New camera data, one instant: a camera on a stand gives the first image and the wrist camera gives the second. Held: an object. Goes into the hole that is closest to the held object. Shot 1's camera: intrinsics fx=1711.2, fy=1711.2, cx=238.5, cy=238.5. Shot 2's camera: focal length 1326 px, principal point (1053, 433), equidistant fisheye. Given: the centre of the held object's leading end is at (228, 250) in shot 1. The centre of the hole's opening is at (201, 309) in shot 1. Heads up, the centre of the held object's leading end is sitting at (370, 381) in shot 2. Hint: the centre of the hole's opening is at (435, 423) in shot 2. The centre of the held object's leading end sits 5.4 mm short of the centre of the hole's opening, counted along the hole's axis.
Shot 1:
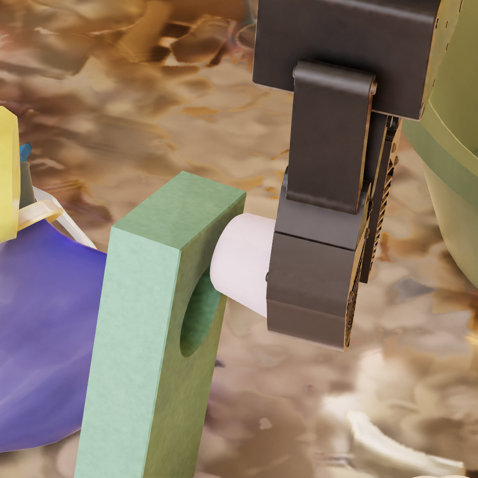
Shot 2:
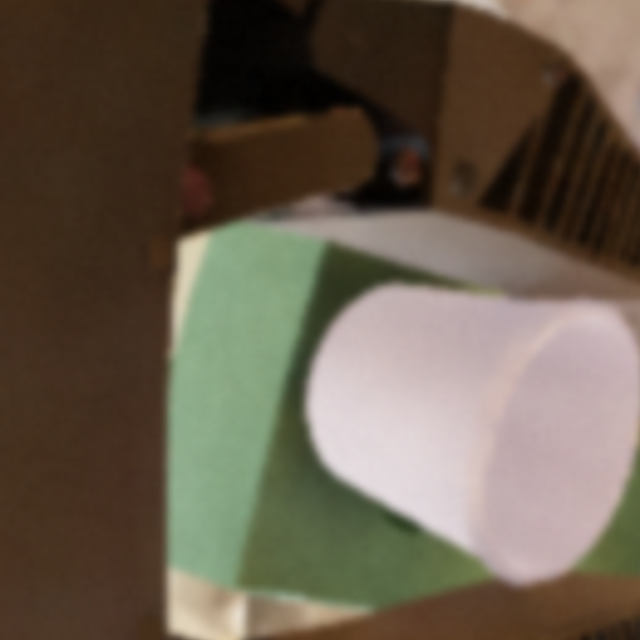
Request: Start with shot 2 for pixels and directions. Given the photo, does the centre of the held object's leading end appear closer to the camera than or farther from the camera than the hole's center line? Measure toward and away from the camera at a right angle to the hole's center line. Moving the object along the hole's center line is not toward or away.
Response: closer
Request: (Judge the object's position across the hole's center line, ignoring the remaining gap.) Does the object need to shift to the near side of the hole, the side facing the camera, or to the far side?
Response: far
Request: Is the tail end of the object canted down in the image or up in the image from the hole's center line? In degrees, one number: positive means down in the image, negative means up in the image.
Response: 5
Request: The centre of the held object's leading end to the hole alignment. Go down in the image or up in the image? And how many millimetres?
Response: 4.3 mm down
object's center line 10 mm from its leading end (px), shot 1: (252, 259)
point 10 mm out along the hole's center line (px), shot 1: (226, 318)
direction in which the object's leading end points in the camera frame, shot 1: [-0.87, -0.34, 0.34]
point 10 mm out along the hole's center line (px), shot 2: (481, 434)
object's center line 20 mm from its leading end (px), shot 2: (469, 414)
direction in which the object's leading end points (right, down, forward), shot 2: [-0.95, -0.26, 0.19]
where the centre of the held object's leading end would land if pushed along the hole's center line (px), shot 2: (345, 375)
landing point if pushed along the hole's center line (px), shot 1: (215, 245)
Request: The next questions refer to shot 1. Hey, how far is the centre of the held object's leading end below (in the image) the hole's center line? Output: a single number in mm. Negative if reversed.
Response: -23.8
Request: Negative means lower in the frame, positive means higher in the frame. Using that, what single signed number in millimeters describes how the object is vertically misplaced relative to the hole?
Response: +23.8 mm
